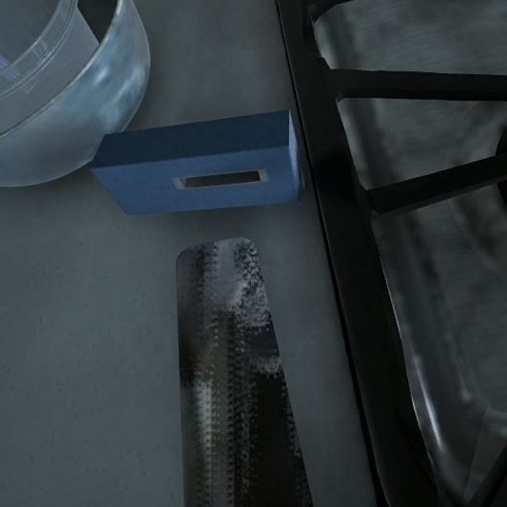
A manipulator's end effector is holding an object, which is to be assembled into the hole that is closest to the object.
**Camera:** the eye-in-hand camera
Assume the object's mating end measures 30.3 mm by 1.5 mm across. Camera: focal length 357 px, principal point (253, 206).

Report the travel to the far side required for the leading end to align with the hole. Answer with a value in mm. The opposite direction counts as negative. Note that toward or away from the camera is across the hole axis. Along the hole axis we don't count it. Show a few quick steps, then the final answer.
Leading end at (214, 242), hole at (219, 179)
Gap along the axis ≈ 32.1 mm
Pushed straight in, it lands at (224, 179)
Its miss has a component of 0.7 px to the near side
Scale that way ≈ 1.52 px/mm
Offset = 0.7 / 1.52 = 0.5 mm
Answer: 0.5

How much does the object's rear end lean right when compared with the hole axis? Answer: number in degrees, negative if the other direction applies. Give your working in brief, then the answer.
Leading end at (214, 242)
50 mm back along its center line: (232, 382)
If it were straight, that would be at (191, 385)
The difference has a component of 40.2 px right
At about 3.37 px/mm, that's 40.2 / 3.37 = 11.9 mm
Its rear end leans asin(11.9 / 50) = 14° that way, so its leading end points left
Answer: 14

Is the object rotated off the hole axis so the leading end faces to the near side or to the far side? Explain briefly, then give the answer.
If it were straight, the object would be seen about 59° from end-on
It's seen about 57° from end-on
Its rear end leans 59 - 57 = 2° to the near side, so its leading end points to the far side
Answer: Far side

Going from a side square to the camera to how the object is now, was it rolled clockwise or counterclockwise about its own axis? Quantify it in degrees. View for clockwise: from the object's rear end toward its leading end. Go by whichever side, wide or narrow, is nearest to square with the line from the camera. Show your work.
Across its leading end, its midline runs from (182, 248) to (245, 236)
Square to the camera, that would run from (182, 246) to (245, 237)
So it's rolled about 5° counterclockwise
Answer: 5 deg counterclockwise

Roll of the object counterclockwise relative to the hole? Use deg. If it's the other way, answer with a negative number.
-8

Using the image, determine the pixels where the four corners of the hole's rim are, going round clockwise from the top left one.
(178, 178), (257, 170), (260, 181), (184, 188)

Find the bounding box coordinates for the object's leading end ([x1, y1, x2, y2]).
[182, 235, 245, 249]

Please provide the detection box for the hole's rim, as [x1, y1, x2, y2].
[178, 170, 260, 188]

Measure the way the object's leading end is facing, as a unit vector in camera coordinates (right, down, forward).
[-0.17, -0.77, 0.61]

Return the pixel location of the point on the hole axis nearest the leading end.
(209, 242)
